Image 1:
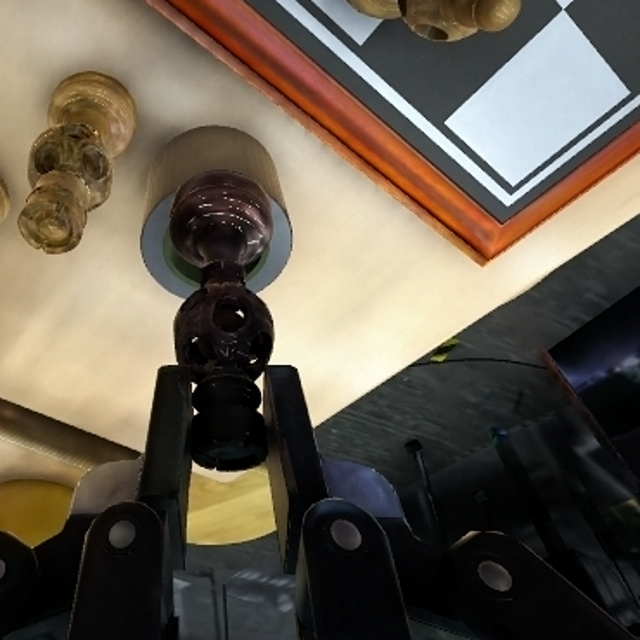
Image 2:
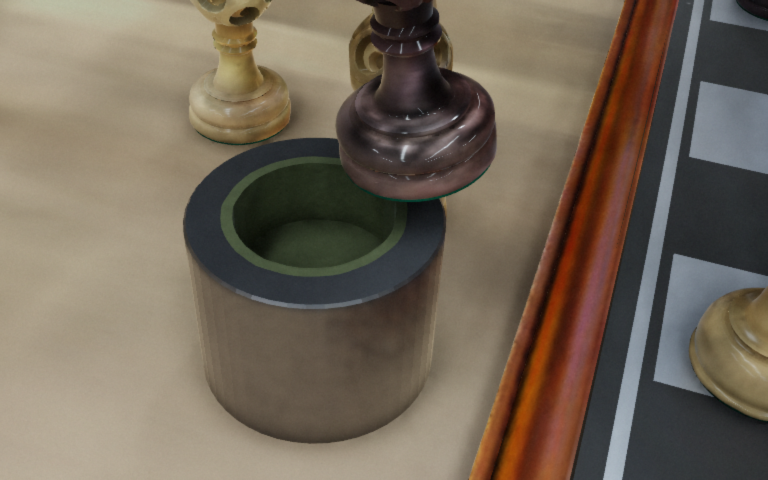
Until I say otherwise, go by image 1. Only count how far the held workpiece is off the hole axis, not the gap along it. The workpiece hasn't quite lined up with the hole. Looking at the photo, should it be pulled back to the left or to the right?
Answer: It should be pulled back to the left.
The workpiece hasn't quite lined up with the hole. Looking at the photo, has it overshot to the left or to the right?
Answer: It has overshot to the right.
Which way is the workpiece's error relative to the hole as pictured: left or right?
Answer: Right
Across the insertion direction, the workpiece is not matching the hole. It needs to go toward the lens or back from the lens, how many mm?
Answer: Back from the lens, 21 mm.
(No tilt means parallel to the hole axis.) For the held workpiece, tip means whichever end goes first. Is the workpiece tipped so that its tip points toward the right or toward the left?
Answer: Its tip points toward the right.
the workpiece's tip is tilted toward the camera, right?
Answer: yes
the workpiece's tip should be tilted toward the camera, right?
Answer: no
